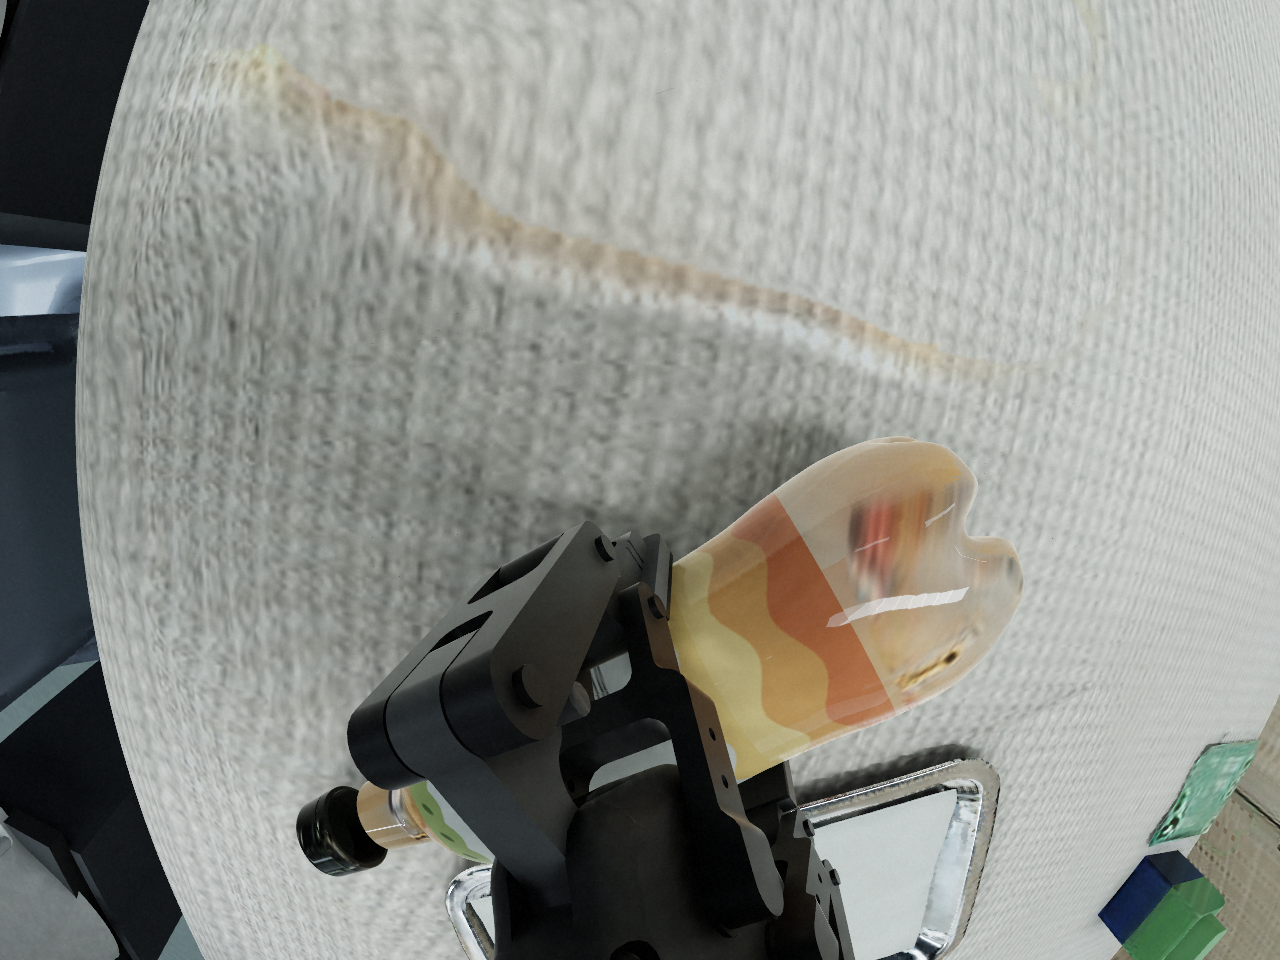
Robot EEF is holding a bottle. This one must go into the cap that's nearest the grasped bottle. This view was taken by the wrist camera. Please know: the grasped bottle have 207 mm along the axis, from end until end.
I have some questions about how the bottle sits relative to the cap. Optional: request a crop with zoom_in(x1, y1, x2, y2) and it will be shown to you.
zoom_in(300, 730, 490, 920)
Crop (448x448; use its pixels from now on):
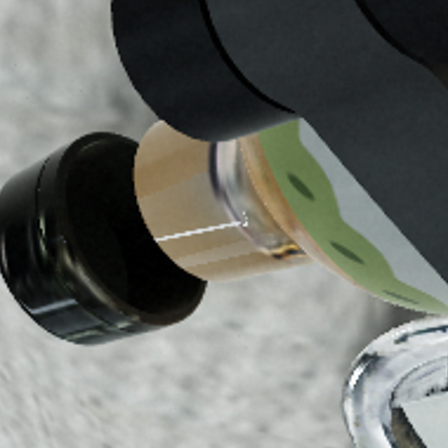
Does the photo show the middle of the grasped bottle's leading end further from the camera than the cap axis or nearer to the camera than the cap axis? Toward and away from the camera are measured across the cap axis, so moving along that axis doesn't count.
further
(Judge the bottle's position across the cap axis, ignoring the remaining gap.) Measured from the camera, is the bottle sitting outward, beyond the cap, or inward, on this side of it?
Outward
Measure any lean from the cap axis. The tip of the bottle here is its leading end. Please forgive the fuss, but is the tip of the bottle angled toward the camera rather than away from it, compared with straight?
No
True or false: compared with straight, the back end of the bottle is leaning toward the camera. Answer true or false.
true
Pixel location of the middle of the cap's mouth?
[136, 226]
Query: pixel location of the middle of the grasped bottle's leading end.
[201, 198]
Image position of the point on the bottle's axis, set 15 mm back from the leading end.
[270, 173]
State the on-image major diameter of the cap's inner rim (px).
190
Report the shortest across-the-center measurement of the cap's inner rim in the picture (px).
116
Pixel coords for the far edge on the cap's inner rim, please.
[188, 204]
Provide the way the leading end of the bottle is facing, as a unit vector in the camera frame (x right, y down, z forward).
[-0.85, 0.51, 0.15]
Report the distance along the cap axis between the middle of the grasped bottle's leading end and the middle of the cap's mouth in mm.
12.6 mm
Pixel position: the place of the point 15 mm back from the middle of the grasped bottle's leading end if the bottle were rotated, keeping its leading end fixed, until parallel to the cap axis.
[273, 166]
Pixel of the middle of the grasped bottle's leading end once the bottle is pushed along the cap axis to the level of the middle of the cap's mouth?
[144, 223]
